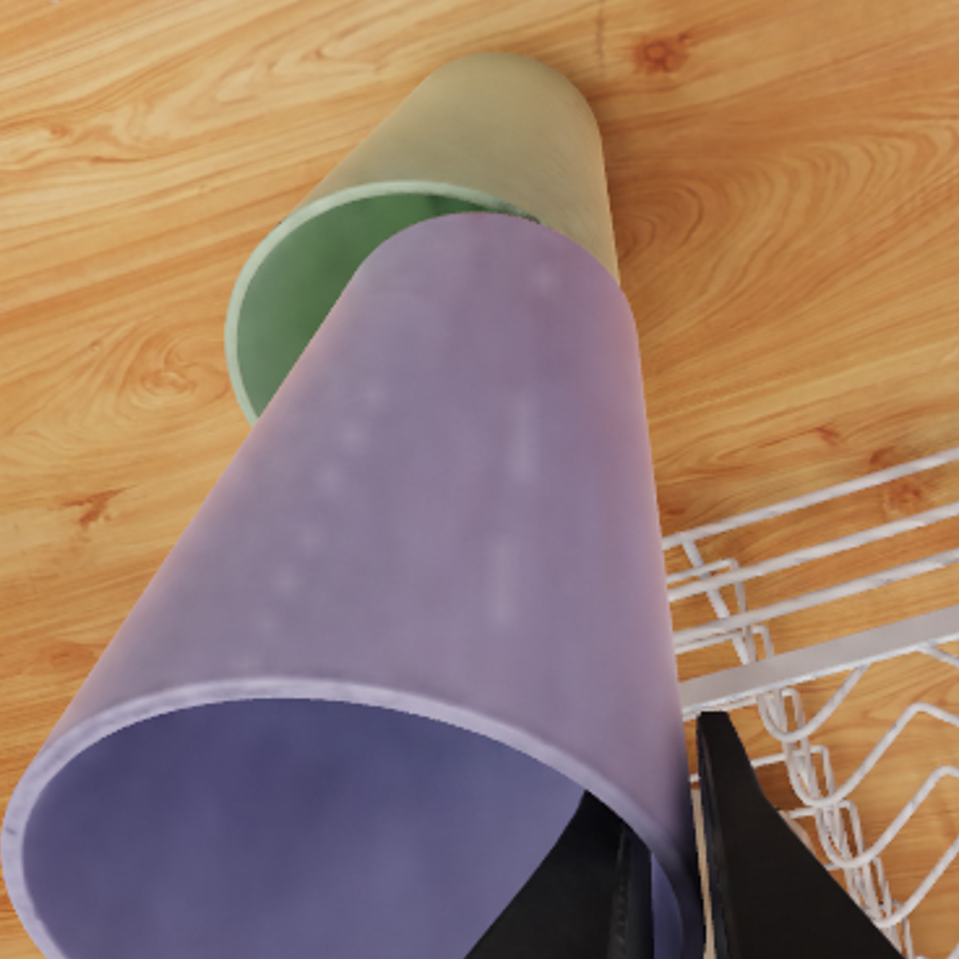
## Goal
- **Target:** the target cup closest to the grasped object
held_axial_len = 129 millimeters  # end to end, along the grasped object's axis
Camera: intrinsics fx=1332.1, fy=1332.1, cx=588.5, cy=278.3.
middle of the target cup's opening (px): [425, 367]
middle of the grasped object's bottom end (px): [490, 336]
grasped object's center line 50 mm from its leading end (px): [452, 499]
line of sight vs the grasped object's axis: 36 degrees
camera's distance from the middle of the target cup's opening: 29.1 cm
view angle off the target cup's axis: 33 degrees
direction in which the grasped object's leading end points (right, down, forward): [0.07, -0.53, 0.84]
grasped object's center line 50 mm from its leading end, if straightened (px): [451, 480]
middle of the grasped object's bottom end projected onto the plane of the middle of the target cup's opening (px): [494, 318]

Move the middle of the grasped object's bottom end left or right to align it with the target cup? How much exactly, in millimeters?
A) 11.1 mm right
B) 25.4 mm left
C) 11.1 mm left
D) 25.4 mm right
C

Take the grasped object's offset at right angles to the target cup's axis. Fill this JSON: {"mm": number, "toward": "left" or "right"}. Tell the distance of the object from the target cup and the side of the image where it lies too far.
{"mm": 11.1, "toward": "right"}

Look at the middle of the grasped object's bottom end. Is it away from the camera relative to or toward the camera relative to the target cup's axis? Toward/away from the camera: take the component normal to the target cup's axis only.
toward

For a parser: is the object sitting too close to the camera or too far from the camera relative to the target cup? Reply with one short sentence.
It is too close to the camera.

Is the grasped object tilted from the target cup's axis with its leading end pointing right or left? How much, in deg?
left, 1 degree

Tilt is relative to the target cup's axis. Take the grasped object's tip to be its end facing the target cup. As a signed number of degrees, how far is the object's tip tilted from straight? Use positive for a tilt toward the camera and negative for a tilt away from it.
+5°

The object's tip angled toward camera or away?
toward
